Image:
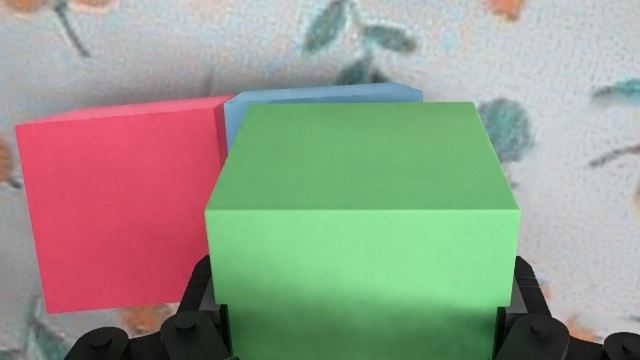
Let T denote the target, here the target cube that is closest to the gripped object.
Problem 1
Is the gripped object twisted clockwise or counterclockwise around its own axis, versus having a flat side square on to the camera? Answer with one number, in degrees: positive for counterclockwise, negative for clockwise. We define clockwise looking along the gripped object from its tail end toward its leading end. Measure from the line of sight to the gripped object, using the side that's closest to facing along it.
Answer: 0
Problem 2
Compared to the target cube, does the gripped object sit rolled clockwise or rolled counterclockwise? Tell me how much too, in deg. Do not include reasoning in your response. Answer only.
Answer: 2° clockwise
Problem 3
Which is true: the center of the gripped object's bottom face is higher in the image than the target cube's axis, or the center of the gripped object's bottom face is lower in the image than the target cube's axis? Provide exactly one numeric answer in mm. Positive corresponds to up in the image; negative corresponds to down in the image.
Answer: +1
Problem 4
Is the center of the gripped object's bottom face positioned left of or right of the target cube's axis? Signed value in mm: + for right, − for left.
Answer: +10
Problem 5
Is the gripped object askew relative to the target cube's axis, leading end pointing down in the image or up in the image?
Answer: Up
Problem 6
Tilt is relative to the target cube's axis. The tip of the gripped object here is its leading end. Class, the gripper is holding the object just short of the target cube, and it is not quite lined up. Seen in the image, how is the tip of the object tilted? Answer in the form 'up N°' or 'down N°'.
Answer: up 16°
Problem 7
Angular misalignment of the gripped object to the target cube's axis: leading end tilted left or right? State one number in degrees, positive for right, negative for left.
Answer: +4
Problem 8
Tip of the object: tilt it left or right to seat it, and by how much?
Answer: Left by 4°
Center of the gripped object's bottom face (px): [360, 199]
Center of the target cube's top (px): [328, 193]
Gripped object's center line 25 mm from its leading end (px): [360, 238]
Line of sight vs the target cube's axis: 12°
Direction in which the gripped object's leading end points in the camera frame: [0.05, -0.45, 0.89]
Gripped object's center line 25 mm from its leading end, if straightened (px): [366, 217]
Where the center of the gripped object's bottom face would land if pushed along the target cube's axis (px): [358, 191]
